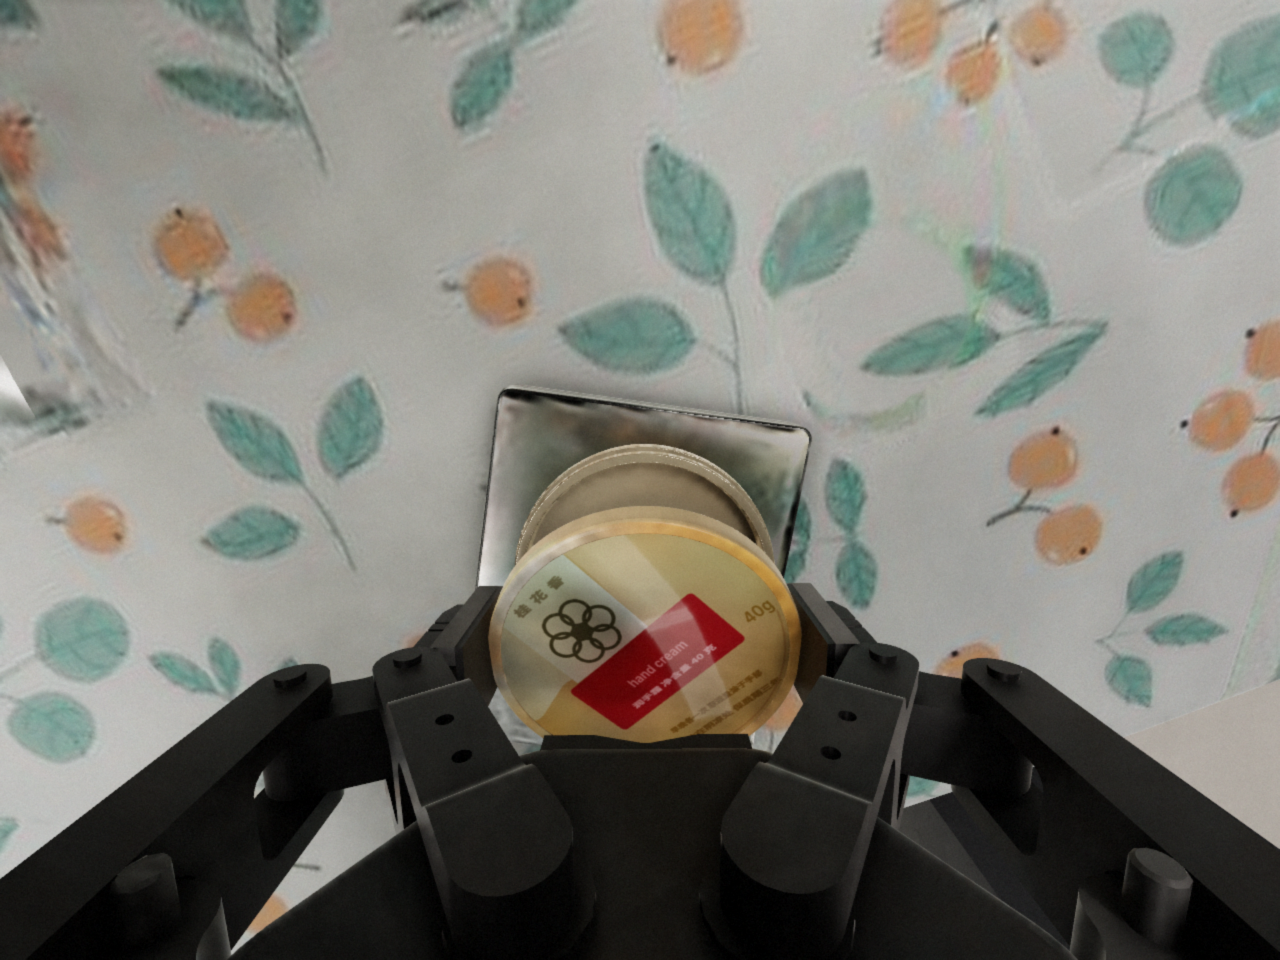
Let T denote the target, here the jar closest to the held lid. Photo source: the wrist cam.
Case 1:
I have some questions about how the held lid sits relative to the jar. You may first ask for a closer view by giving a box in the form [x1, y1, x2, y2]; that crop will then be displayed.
[330, 270, 910, 850]
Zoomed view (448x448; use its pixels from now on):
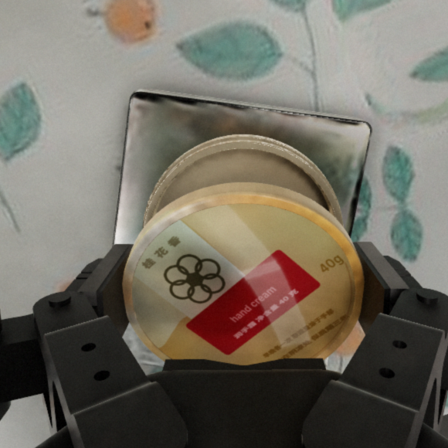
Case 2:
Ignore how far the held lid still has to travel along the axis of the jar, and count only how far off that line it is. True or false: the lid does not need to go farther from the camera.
True
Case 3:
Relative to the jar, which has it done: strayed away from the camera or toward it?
away
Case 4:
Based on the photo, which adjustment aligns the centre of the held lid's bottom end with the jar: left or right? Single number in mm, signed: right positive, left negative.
1
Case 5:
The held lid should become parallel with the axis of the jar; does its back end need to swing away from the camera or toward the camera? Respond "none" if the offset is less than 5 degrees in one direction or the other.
Toward
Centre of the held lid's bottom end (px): x=243, y=285
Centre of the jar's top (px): x=243, y=242
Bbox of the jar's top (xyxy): [141, 141, 344, 336]
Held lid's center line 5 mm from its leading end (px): x=243, y=295
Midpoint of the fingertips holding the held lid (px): x=243, y=267
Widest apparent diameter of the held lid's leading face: 232 px
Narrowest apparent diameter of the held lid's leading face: 185 px
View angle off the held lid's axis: 40.2 degrees
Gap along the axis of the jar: 14 mm
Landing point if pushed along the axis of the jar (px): x=242, y=266
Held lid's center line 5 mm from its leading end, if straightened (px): x=243, y=292
